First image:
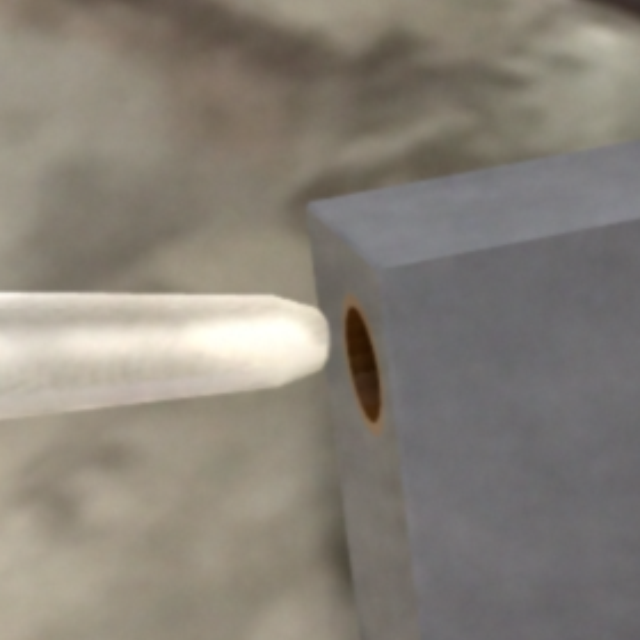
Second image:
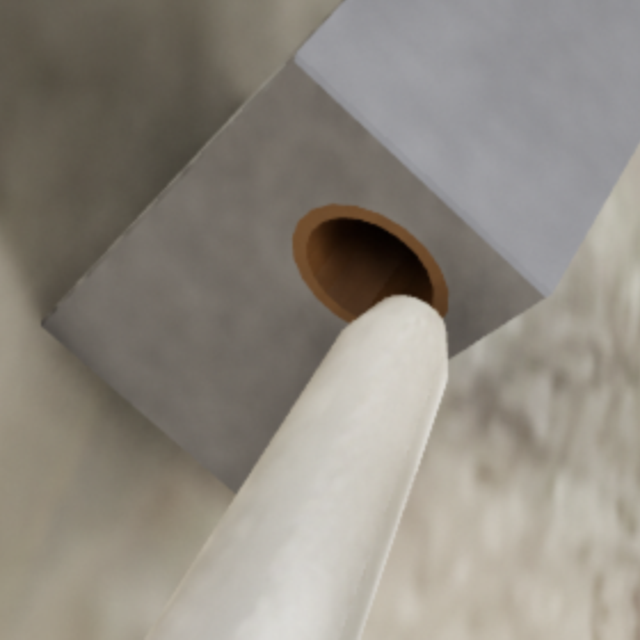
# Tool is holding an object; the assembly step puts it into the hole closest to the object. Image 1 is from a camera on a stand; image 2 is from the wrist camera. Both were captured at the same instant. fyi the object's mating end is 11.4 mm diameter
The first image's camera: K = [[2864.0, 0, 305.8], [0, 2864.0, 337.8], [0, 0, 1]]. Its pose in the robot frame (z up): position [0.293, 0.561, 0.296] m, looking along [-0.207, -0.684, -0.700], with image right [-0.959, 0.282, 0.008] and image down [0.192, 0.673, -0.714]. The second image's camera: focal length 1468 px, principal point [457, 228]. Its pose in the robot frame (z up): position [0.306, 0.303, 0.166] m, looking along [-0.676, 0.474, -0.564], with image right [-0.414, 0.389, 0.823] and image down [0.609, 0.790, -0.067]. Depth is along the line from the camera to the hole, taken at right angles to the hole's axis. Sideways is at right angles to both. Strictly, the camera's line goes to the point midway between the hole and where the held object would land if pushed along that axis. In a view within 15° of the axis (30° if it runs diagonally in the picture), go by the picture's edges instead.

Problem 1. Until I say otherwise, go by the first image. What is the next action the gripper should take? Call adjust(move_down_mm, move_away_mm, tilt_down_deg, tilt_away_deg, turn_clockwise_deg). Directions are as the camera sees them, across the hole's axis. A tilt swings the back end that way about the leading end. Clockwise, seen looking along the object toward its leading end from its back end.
adjust(3.4, 5.6, 8, 6, 0)
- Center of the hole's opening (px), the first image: [362, 364]
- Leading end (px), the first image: [322, 339]
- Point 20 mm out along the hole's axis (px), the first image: [174, 402]
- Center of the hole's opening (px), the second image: [369, 273]
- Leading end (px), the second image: [411, 321]
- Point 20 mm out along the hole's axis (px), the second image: [250, 437]
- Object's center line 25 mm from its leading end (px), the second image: [303, 545]
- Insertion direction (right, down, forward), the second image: [0.41, -0.61, 0.68]
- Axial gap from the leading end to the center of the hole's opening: 4.8 mm
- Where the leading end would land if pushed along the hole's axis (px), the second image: [436, 283]
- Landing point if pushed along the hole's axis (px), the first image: [368, 329]
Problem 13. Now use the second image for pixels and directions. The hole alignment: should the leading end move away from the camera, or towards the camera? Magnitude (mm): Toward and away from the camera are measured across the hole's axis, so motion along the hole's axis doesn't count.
Away, 4.0 mm
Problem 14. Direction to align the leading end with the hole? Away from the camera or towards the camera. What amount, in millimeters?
Away, 4.0 mm
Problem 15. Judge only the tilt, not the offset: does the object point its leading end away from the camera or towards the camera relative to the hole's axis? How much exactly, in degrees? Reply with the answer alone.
Away, 9°
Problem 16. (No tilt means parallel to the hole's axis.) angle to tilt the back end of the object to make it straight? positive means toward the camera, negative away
-9°
